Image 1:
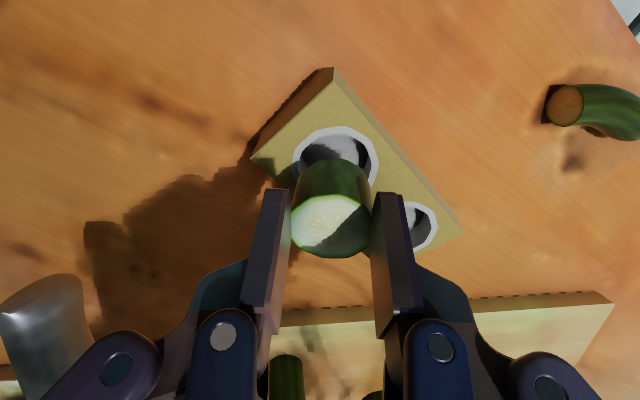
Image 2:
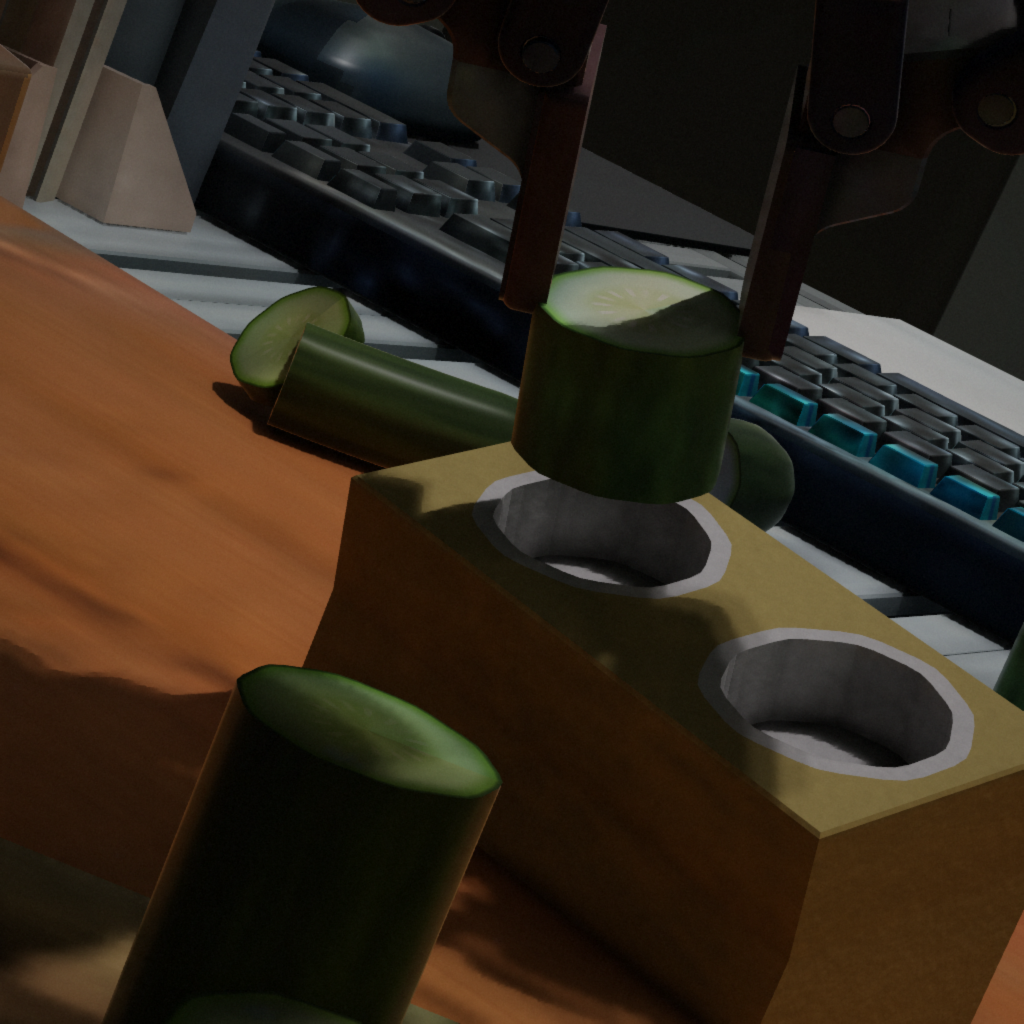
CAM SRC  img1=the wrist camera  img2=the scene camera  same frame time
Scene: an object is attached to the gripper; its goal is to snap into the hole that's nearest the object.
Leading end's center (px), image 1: (333, 191)
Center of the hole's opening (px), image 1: (334, 167)
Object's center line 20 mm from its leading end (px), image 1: (330, 224)
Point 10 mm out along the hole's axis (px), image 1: (334, 180)
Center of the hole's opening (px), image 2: (604, 529)
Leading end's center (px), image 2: (617, 453)
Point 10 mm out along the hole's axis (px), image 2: (616, 470)
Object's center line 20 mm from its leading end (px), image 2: (640, 328)
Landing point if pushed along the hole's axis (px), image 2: (600, 537)
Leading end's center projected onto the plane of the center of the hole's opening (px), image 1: (333, 172)
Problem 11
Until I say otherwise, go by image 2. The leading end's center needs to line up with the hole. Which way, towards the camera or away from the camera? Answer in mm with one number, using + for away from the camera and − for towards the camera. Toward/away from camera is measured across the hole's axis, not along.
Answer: +2.7
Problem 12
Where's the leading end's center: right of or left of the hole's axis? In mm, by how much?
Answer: Left, 0.3 mm
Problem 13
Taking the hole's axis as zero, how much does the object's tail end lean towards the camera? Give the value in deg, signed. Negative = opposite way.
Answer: -1.0
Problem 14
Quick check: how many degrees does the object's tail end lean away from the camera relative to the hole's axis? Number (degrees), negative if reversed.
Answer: +1.0
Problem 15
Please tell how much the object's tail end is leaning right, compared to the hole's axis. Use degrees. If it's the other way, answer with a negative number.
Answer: -1.0
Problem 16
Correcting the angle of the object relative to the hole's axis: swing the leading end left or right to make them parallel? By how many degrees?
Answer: Left, 1.0°
